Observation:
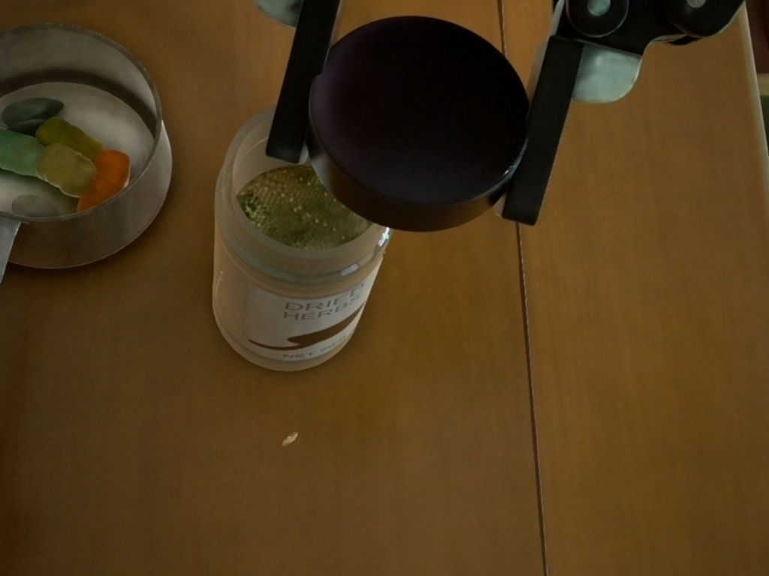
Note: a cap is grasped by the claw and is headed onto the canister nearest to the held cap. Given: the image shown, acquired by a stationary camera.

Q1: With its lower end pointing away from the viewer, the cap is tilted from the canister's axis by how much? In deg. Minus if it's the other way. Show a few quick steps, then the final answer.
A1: Lower end at (412, 137)
10 mm back along its center line: (420, 110)
If it were straight, that would be at (420, 115)
The difference has a component of 4.0 px away from the viewer
At about 4.47 px/mm, that's 4.0 / 4.47 = 0.9 mm
Its top leans asin(0.9 / 10) = 5° that way, so its lower end points toward the viewer
Answer: -5
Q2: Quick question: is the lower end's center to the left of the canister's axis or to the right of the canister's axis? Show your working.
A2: Lower end at (412, 137), canister at (311, 177)
Gap along the axis ≈ 22.0 mm
Pushed straight on, it lands at (397, 181)
Its miss has a component of 83.8 px to the right
Scale that way ≈ 4.54 px/mm
Offset = 83.8 / 4.54 = 18.5 mm
Answer: right
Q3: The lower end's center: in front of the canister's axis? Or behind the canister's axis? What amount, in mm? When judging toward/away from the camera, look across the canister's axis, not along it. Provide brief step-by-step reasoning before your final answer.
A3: Lower end at (412, 137), canister at (311, 177)
Gap along the axis ≈ 22.0 mm
Pushed straight on, it lands at (397, 181)
Its miss has a component of 19.0 px away from the viewer
Scale that way ≈ 4.11 px/mm
Offset = 19.0 / 4.11 = 4.6 mm
Answer: behind, 4.6 mm
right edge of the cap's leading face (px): (516, 164)
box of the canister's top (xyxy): [222, 98, 398, 259]
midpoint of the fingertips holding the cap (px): (397, 196)
